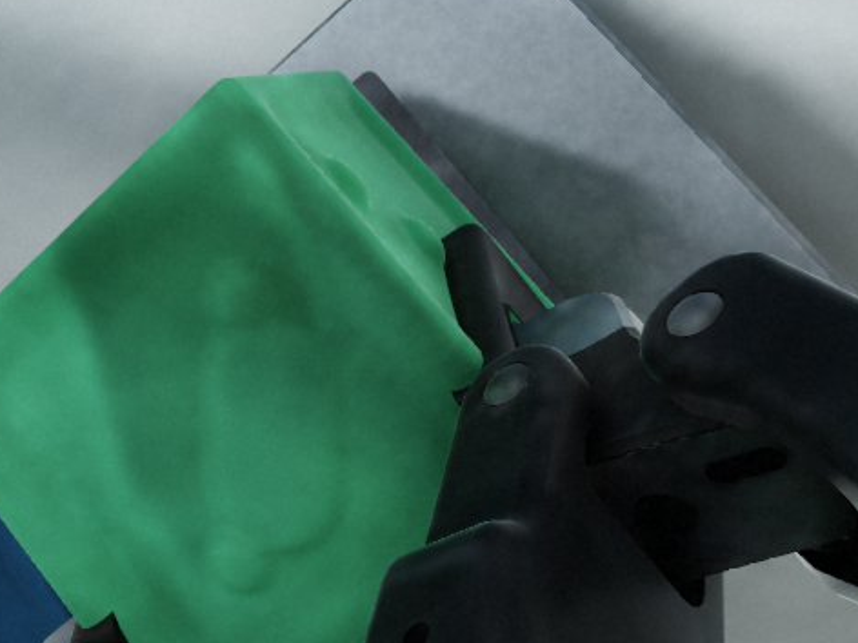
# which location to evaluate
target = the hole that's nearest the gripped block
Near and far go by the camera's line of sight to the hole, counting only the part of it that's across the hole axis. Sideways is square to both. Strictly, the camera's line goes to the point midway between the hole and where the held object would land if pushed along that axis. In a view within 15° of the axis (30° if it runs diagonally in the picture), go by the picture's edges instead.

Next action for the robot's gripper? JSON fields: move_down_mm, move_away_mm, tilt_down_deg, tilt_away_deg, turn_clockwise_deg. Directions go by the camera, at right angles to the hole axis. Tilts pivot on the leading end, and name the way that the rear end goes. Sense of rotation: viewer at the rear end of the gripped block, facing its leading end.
{"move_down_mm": 0.2, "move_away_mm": -0.6, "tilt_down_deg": -8, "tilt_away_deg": 3, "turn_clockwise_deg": 1}
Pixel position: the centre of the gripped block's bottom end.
x=327, y=322
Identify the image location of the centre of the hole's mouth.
x=349, y=315
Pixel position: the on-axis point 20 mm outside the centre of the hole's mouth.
x=306, y=330
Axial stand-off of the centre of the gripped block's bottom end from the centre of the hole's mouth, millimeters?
9.0 mm
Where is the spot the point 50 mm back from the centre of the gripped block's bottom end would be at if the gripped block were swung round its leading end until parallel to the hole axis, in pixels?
x=182, y=371
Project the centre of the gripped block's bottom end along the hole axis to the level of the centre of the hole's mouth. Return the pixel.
x=345, y=316
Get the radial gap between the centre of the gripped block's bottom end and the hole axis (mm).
0.6 mm
